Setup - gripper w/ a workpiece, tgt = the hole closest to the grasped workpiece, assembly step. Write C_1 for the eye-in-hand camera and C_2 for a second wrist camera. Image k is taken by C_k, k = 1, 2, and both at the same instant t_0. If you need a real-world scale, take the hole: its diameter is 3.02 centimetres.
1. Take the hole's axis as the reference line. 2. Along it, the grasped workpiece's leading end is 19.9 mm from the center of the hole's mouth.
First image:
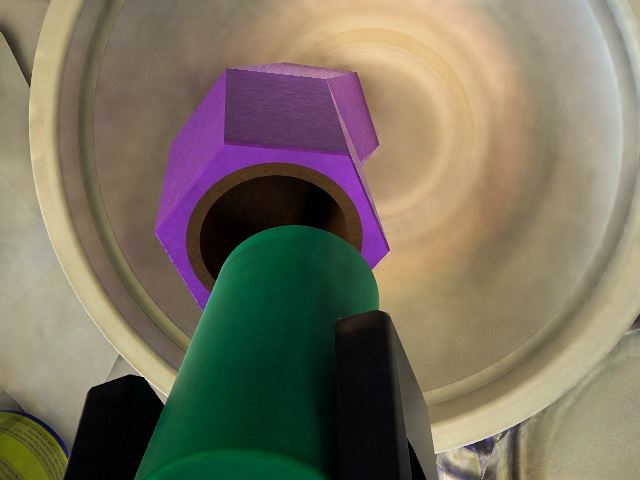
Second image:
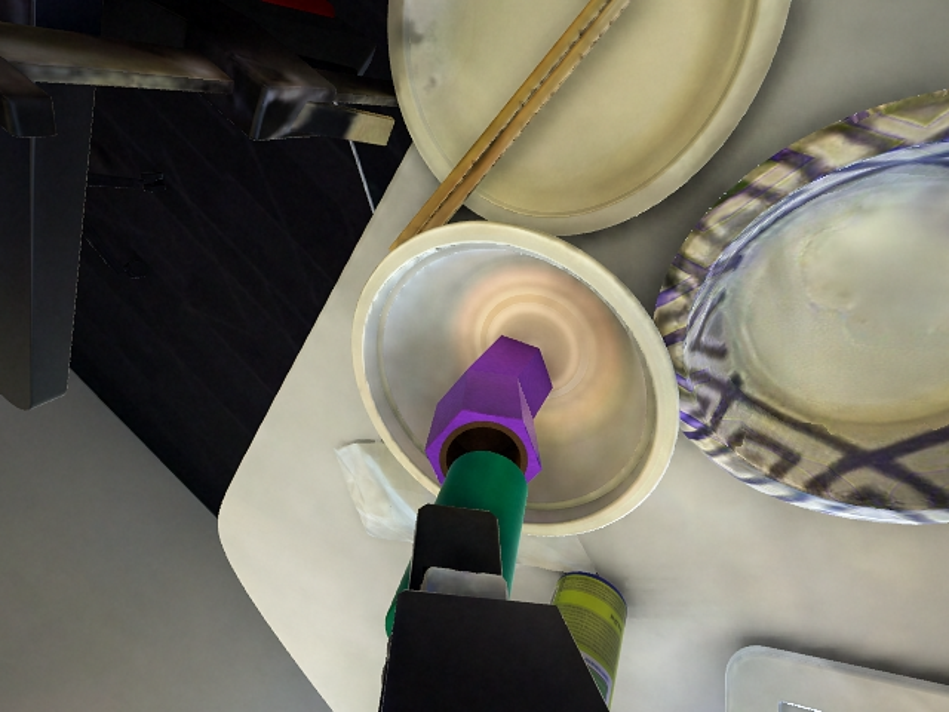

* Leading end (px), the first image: [297, 299]
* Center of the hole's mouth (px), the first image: [275, 242]
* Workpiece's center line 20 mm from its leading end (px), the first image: [285, 360]
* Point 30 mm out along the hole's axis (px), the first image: [283, 333]
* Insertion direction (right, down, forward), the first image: [-0.10, -0.50, 0.86]
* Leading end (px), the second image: [487, 484]
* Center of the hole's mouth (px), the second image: [483, 460]
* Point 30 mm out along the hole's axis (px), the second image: [481, 508]
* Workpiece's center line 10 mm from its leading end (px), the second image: [481, 503]
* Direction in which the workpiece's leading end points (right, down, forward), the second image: [0.21, -0.39, 0.90]
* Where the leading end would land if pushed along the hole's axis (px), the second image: [487, 455]
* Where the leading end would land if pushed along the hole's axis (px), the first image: [290, 243]
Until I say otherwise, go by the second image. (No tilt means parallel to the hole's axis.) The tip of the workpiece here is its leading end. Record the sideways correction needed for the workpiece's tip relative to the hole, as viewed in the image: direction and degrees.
Left, 10°
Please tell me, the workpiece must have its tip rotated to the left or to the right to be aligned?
To the left.
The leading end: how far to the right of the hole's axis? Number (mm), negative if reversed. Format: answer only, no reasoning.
1.7
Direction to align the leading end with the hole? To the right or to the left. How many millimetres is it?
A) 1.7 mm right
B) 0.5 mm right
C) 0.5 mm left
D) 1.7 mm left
D
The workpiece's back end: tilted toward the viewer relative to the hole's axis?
No
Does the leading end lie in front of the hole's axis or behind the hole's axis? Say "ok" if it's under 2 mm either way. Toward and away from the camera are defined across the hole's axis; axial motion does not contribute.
In front
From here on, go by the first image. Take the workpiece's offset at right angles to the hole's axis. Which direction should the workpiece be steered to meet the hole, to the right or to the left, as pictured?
It should be steered to the left.
